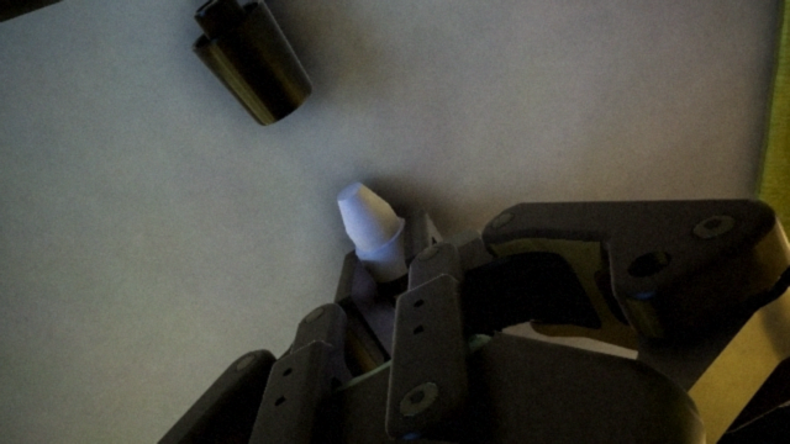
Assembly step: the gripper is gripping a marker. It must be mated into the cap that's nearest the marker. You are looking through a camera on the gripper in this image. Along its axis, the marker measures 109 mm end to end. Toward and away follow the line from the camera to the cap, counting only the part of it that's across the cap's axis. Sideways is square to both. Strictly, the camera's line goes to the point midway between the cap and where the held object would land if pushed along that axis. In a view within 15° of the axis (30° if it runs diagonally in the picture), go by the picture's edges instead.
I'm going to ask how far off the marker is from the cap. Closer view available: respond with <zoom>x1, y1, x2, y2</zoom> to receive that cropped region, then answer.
<zoom>200, 50, 530, 380</zoom>
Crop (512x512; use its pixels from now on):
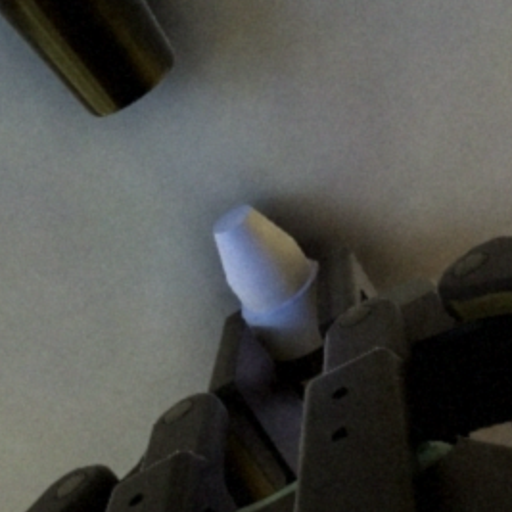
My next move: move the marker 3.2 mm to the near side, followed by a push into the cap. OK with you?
No. Tilt the marker's tail end 6° to the far side, pivoting on its leading end. Then make that move, and slide it straight in.
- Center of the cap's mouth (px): [132, 83]
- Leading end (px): [231, 219]
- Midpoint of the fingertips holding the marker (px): [312, 325]
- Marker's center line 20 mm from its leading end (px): [288, 301]
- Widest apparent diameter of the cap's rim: 93 px
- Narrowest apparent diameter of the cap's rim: 28 px
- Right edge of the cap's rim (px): [170, 56]
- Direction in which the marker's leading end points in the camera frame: [-0.50, -0.75, -0.43]
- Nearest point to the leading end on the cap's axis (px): [236, 225]
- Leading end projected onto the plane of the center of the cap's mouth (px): [129, 79]
